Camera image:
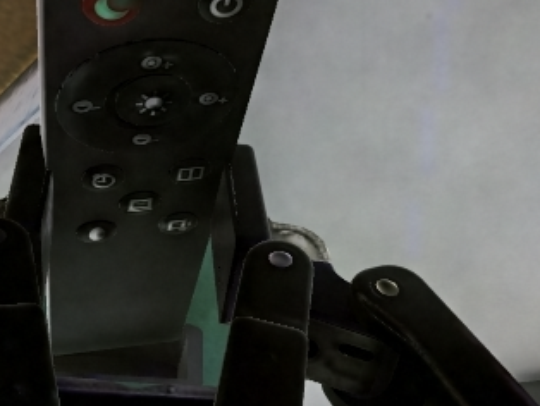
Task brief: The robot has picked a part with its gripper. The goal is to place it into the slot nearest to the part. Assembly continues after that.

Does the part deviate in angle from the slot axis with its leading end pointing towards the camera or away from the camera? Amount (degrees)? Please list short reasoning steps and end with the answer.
Leading end at (113,325)
50 mm back along its center line: (124,239)
If it were straight, that would be at (126,230)
The difference has a component of 8.5 px towards the camera
At about 3.29 px/mm, that's 8.5 / 3.29 = 2.6 mm
Its back end leans asin(2.6 / 50) = 3° that way, so its leading end points away from the camera
Answer: 3° away
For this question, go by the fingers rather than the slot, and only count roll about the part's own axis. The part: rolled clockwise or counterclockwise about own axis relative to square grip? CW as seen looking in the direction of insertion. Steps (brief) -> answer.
Across its leading end, its midline runs from (48,333) to (176,318)
Square in the fingers, that would run from (48,321) to (177,329)
So it's rolled about 12° counterclockwise
Answer: Counterclockwise
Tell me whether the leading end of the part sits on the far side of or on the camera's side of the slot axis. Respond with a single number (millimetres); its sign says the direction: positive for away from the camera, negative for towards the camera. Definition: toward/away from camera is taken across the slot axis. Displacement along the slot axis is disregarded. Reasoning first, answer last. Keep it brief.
Leading end at (113,325), slot at (119,348)
Gap along the axis ≈ 1.0 mm
Pushed straight in, it lands at (113,327)
Its miss has a component of 19.9 px away from the camera
Scale that way ≈ 3.02 px/mm
Offset = 19.9 / 3.02 = 6.6 mm
Answer: 6.6
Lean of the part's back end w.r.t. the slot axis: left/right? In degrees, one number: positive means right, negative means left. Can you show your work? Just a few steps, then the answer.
Leading end at (113,325)
50 mm back along its center line: (124,239)
If it were straight, that would be at (126,230)
The difference has a component of 0.8 px left
At about 4.0 px/mm, that's 0.8 / 4.0 = 0.2 mm
Its back end leans asin(0.2 / 50) = 0° that way
Answer: 0
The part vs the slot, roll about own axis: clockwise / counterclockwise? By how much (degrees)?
11° counterclockwise
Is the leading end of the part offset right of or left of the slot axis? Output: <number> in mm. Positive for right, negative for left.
-2.7
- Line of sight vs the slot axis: 27°
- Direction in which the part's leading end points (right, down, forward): [-0.13, 0.55, 0.83]
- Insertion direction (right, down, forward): [-0.14, 0.59, 0.80]
